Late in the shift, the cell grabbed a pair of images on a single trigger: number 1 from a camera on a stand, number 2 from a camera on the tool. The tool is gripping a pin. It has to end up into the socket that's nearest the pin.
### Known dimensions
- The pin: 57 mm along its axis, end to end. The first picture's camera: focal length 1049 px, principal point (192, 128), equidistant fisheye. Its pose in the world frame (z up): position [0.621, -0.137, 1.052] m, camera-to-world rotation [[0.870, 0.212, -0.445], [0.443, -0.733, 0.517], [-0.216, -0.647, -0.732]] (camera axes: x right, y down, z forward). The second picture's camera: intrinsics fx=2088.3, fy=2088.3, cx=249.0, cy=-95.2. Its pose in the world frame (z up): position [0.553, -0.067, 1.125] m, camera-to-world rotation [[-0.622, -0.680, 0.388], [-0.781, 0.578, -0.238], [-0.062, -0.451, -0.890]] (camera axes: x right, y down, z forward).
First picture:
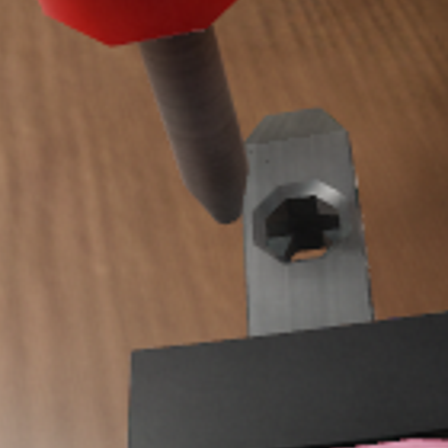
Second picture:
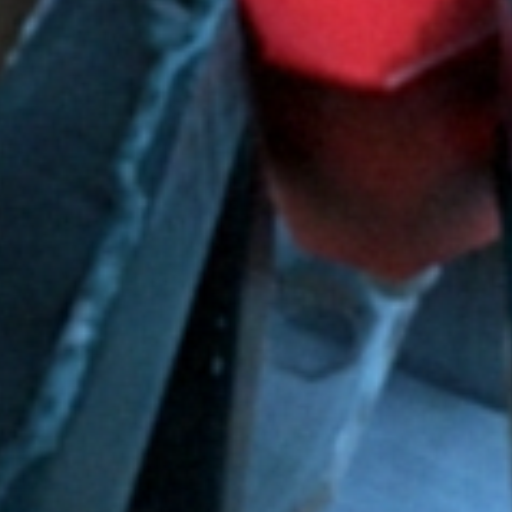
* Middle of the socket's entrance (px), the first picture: (301, 221)
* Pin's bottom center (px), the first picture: (227, 214)
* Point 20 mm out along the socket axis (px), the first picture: (265, 70)
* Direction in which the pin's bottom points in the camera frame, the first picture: [0.20, 0.66, 0.73]
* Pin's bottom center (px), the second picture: (399, 284)
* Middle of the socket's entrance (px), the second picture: (312, 316)
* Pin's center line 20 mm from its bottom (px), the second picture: (393, 192)
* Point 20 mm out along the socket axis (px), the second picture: (301, 231)
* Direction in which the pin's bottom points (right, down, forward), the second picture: [0.08, 0.45, 0.89]
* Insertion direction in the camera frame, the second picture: [0.06, 0.45, 0.89]
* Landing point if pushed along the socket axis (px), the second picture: (399, 310)
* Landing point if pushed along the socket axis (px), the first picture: (241, 255)
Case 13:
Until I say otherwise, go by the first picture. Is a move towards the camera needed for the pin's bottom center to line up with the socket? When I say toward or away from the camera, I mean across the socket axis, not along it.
No
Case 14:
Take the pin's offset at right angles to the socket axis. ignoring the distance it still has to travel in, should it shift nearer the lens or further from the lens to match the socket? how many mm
further from the lens, 2.0 mm
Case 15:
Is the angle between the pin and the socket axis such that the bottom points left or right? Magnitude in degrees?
1° left
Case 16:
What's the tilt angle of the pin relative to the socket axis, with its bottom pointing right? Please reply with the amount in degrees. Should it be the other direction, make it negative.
-1
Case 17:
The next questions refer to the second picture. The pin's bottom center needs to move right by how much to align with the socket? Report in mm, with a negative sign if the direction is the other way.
-6.4
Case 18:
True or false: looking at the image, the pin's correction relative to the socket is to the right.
False
